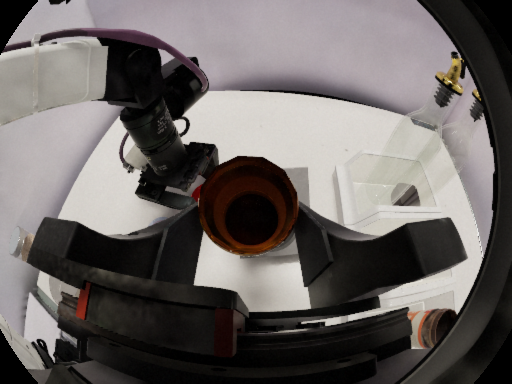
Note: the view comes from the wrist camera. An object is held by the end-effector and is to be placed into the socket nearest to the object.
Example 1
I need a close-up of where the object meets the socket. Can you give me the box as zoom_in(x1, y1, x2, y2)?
zoom_in(140, 140, 340, 340)
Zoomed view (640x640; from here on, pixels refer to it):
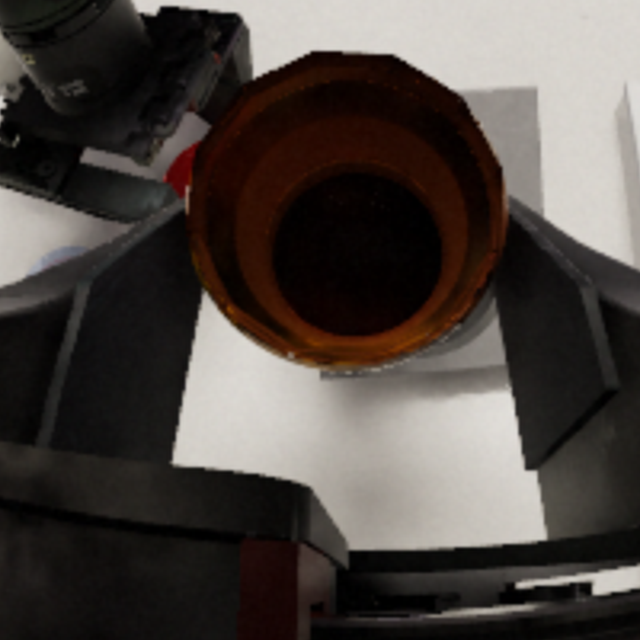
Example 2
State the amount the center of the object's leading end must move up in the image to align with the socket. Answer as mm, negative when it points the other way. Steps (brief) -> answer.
Leading end at (357, 257), socket at (421, 271)
Gap along the axis ≈ 18.9 mm
Pushed straight in, it lands at (358, 248)
Its miss has a component of 22.8 px up in the image
Scale that way ≈ 2.29 px/mm
Offset = 22.8 / 2.29 = 10.0 mm
So: -10.0
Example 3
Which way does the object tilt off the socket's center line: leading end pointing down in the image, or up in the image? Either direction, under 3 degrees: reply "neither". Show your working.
Leading end at (357, 257)
50 mm back along its center line: (354, 245)
If it were straight, that would be at (354, 286)
The difference has a component of 40.2 px up in the image
At about 3.05 px/mm, that's 40.2 / 3.05 = 13.2 mm
Its rear end leans asin(13.2 / 50) = 15° that way, so its leading end points down in the image
So: down
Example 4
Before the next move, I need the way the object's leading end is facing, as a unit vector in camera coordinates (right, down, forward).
[0.00, 0.21, 0.98]
